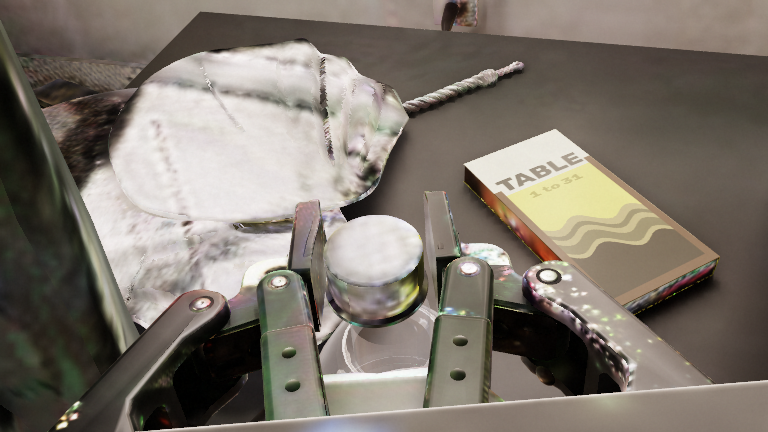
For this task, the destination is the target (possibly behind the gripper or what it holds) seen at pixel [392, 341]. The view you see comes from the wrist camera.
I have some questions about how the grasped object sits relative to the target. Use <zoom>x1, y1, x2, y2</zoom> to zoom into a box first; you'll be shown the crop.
<zoom>250, 162, 520, 432</zoom>
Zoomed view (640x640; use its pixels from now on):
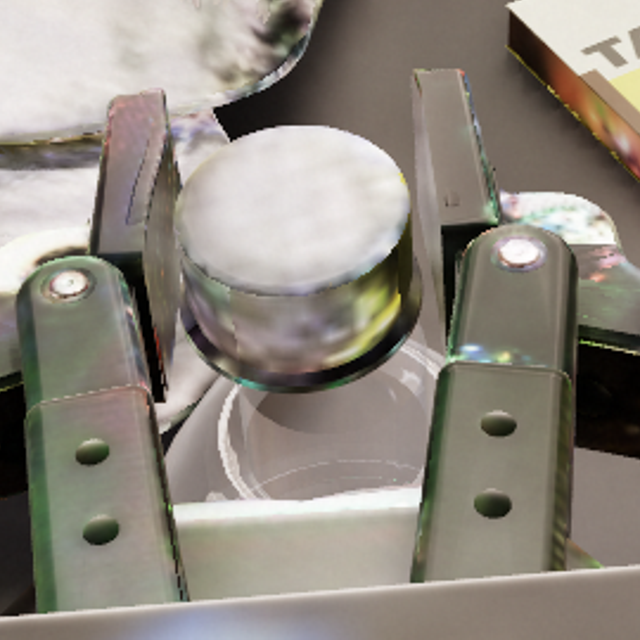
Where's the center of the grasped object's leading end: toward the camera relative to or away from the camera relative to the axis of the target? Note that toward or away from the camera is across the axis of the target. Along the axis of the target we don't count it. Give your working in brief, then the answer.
Bottom at (301, 298), target at (337, 426)
Gap along the axis ≈ 19.9 mm
Pushed straight on, it lands at (311, 391)
Its miss has a component of 36.8 px away from the camera
Scale that way ≈ 5.82 px/mm
Offset = 36.8 / 5.82 = 6.3 mm
Answer: away
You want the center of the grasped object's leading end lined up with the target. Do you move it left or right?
right
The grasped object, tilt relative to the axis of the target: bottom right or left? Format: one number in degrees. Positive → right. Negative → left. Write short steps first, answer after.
Bottom at (301, 298)
10 mm back along its center line: (295, 246)
If it were straight, that would be at (295, 246)
The difference has a component of 0.4 px left
At about 7.86 px/mm, that's 0.4 / 7.86 = 0.1 mm
Its top leans asin(0.1 / 10) = 1° that way, so its bottom points right
Answer: 1
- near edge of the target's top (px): (350, 543)
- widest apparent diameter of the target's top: 267 px
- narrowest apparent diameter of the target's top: 218 px
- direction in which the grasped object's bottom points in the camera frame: [0.07, 0.73, 0.68]
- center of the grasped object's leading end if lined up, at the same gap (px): (327, 332)
